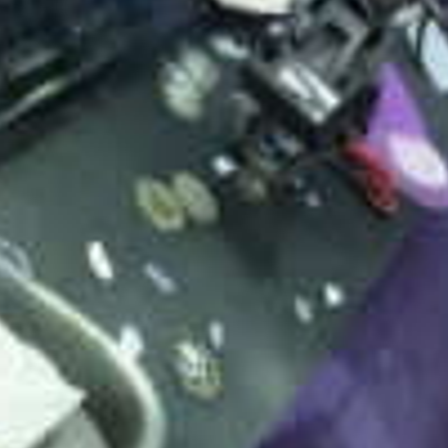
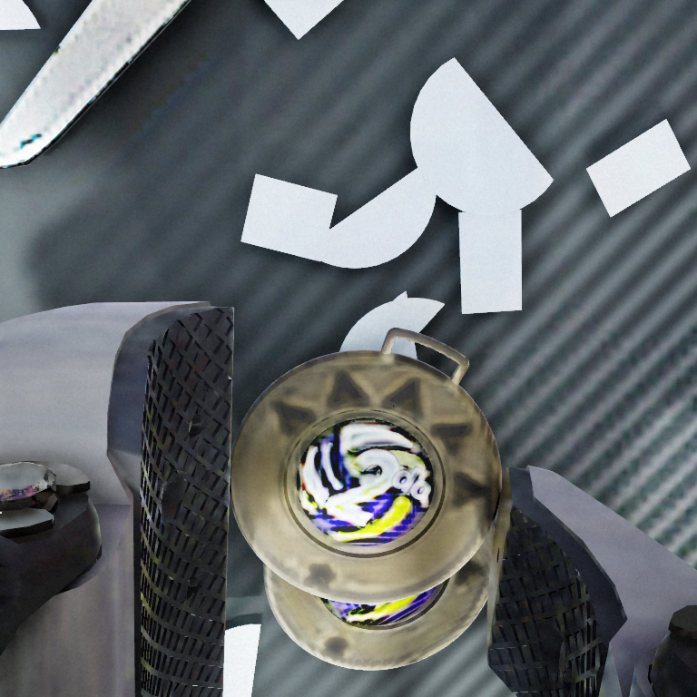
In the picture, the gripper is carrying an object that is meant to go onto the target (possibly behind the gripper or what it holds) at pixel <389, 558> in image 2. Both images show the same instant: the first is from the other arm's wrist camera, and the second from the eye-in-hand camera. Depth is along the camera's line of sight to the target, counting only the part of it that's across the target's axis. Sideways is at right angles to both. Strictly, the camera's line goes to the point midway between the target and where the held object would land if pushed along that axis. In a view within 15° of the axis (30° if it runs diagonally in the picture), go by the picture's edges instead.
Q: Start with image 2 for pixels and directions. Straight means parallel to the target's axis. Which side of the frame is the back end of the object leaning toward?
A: Left
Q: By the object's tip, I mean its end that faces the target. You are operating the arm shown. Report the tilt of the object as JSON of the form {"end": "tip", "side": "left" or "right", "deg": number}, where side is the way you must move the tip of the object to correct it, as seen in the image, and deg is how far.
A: {"end": "tip", "side": "left", "deg": 8}
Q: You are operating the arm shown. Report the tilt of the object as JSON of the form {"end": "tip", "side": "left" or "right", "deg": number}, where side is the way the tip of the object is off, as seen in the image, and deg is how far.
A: {"end": "tip", "side": "right", "deg": 8}
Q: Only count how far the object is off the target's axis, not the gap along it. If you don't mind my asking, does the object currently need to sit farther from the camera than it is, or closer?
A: farther
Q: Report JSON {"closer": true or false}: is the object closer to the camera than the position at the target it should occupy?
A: {"closer": true}
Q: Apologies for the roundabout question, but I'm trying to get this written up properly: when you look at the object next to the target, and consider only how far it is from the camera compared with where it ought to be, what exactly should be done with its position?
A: Move it farther from the camera
